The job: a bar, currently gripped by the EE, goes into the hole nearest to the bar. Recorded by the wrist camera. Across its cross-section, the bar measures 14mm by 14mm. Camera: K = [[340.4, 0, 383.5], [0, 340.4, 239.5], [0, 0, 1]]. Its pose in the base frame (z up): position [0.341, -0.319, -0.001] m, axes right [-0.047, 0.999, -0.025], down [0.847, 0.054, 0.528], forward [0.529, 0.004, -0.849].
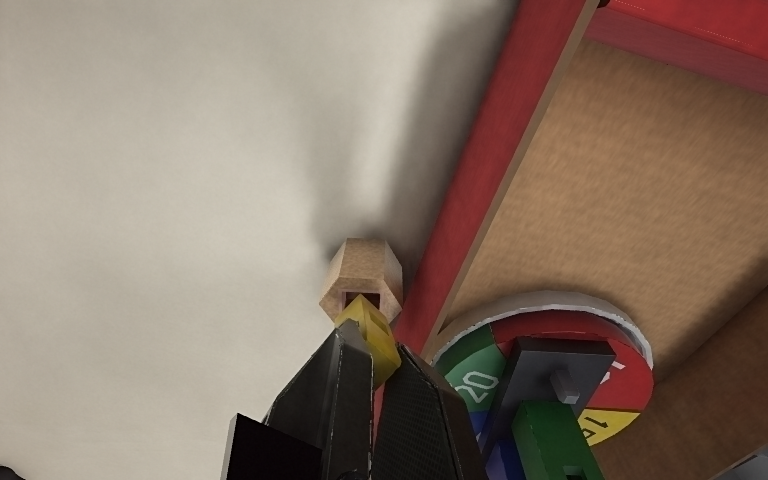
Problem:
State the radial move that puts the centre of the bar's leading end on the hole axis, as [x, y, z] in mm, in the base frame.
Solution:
[-0.2, -0.4, 0.0]

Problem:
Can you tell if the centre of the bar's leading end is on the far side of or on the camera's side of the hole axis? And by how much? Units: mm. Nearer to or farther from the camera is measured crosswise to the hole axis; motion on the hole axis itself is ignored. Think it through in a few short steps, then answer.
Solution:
Leading end at (360, 318), hole at (360, 306)
Gap along the axis ≈ 6.0 mm
Pushed straight in, it lands at (361, 307)
Its miss has a component of 0.3 px away from the camera
Scale that way ≈ 1.88 px/mm
Offset = 0.3 / 1.88 = 0.2 mm
=> 0.2 mm to the far side

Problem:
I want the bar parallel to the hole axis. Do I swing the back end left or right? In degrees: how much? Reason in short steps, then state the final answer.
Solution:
Leading end at (360, 318)
10 mm back along its center line: (362, 328)
If it were straight, that would be at (358, 338)
The difference has a component of 2.6 px right
At about 2.84 px/mm, that's 2.6 / 2.84 = 0.9 mm
Its back end leans asin(0.9 / 10) = 5° that way, so its leading end points left
=> 5° left

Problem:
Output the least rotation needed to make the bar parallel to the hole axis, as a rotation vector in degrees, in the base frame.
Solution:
[7, 25, 0]

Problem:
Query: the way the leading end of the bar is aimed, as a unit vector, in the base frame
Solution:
[0.42, -0.12, -0.90]

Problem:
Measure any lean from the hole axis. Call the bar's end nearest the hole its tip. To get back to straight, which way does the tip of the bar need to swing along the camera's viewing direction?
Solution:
Toward the camera

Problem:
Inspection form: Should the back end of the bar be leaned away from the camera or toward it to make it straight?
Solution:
The back end should be leaned 26° away from the camera.

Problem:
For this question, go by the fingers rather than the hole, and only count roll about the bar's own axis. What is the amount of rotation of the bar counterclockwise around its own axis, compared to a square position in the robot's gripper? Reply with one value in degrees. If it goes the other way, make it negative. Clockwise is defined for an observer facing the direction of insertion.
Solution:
-15

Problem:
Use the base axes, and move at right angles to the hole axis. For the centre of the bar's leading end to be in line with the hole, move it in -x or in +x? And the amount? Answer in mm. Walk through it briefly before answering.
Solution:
Move right ≈ -0.4 mm, along [0.07, 1.00, 0.00]
Move away from the camera ≈ -0.1 mm, along [1.00, -0.07, 0.00]
x: -0.4 × 0.07 + -0.1 × 1.0 = -0.1 mm
=> 0.1 mm -x

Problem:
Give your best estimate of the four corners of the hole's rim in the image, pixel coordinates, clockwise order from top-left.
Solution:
(341, 291), (380, 293), (378, 321), (342, 319)

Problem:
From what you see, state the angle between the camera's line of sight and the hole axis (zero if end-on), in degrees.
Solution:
43
